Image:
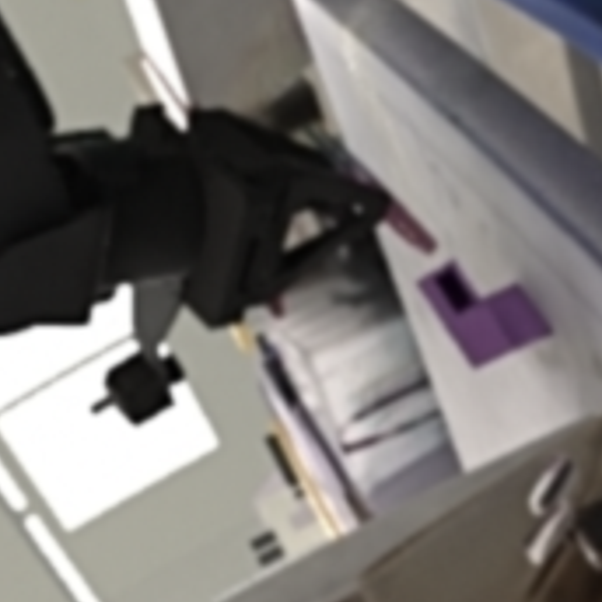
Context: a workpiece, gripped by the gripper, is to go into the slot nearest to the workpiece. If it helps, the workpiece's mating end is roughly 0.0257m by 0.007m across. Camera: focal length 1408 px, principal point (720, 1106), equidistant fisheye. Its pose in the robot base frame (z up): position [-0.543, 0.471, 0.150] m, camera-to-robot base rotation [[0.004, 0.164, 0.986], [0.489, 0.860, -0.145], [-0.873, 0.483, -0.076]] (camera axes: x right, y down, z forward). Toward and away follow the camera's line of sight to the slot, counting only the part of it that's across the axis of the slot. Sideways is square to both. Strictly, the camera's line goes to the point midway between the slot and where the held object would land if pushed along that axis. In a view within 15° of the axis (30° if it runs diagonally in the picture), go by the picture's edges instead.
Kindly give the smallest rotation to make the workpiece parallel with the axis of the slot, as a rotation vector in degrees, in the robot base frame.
[1, -7, 2]

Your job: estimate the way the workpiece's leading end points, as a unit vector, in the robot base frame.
[0.94, 0.01, -0.33]

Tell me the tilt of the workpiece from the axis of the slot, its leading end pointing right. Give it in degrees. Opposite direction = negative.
7

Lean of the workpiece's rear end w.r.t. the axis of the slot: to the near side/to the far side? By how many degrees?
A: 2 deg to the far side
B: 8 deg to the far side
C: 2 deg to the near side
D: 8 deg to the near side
C

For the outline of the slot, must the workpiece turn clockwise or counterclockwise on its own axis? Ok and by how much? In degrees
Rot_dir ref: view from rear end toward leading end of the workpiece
clockwise, 18 deg

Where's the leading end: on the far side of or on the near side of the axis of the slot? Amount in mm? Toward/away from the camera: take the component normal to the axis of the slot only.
Unclear from this view: somewhere between 3.0 mm to the near side and 8.0 mm to the far side. I'd look again from closer, or from another side.

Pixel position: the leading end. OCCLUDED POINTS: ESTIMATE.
(425, 246)

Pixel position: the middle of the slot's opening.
(454, 290)

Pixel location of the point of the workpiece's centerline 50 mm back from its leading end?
(373, 193)

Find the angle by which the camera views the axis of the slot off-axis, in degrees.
45 deg

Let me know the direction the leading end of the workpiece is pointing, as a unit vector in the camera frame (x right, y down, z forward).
[0.30, 0.00, 0.95]

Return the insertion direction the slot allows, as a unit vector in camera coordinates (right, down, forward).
[0.21, 0.10, 0.97]

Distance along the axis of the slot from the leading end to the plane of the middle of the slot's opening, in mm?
Can't tell exactly from this far: roughly 0 to 56 mm. A closer look would settle it.

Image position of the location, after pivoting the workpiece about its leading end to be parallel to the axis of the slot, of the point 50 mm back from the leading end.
(383, 183)

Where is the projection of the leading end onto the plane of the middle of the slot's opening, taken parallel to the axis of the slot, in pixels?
(452, 287)
